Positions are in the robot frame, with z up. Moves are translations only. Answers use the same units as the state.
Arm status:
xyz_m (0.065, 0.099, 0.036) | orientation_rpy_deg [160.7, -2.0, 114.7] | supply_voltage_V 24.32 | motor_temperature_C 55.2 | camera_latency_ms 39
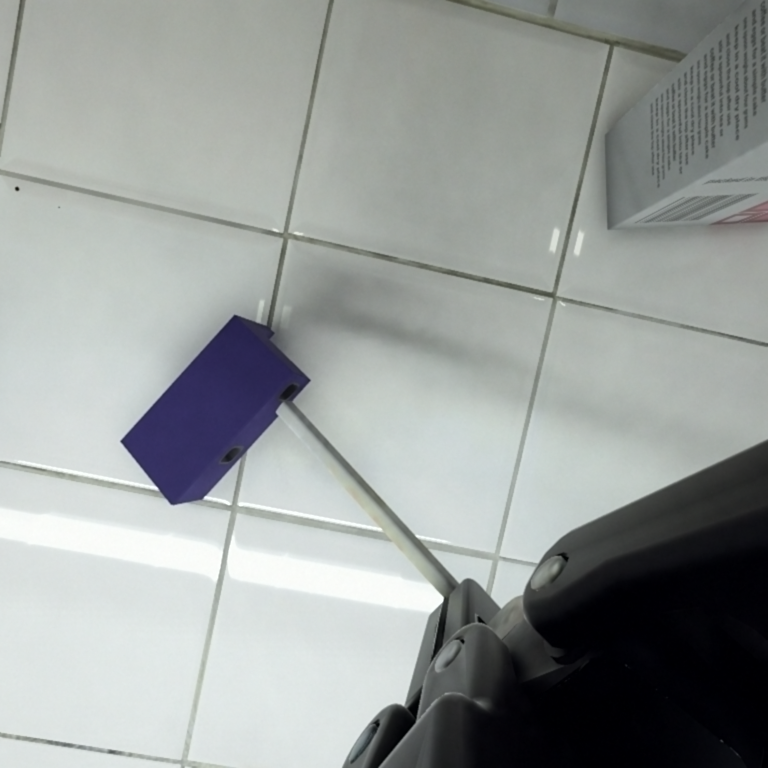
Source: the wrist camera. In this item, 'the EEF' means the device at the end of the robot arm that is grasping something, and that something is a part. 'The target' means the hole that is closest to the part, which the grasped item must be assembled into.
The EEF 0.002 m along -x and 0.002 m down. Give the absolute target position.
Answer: (0.063, 0.099, 0.034)
